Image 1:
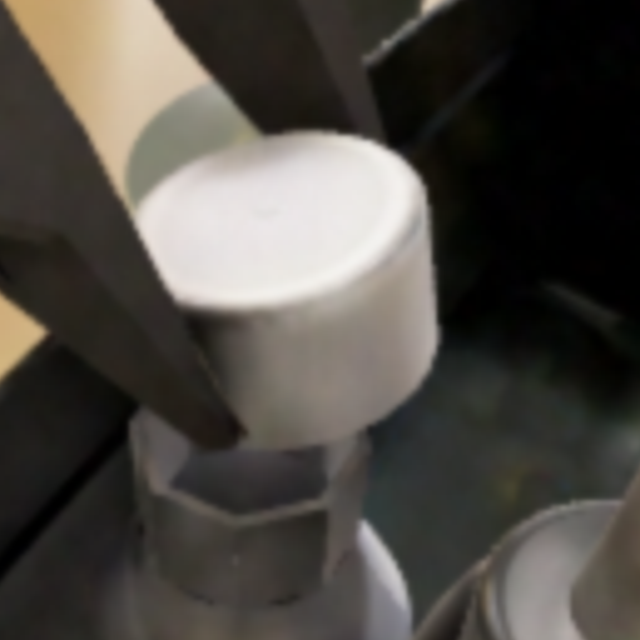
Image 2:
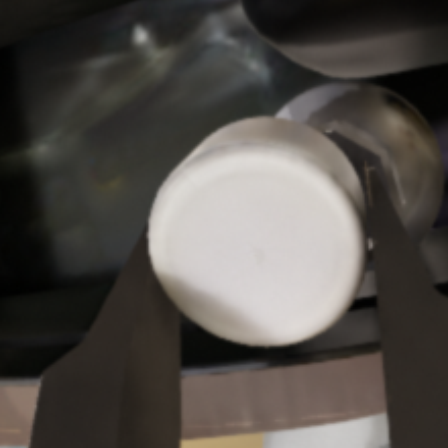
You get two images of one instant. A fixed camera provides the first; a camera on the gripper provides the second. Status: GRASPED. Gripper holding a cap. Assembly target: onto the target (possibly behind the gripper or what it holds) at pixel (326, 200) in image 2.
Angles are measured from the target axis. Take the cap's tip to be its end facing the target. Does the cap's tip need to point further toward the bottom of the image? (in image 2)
Yes

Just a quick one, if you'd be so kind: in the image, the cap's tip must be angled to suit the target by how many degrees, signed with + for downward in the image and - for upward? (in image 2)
+11°

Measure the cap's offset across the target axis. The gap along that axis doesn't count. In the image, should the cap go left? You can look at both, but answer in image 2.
No

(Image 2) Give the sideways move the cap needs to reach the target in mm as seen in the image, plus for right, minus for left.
+8 mm

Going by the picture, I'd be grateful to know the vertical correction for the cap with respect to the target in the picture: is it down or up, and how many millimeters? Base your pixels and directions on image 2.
Up, 1 mm

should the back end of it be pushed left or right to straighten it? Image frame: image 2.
left

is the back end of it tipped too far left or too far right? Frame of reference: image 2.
right
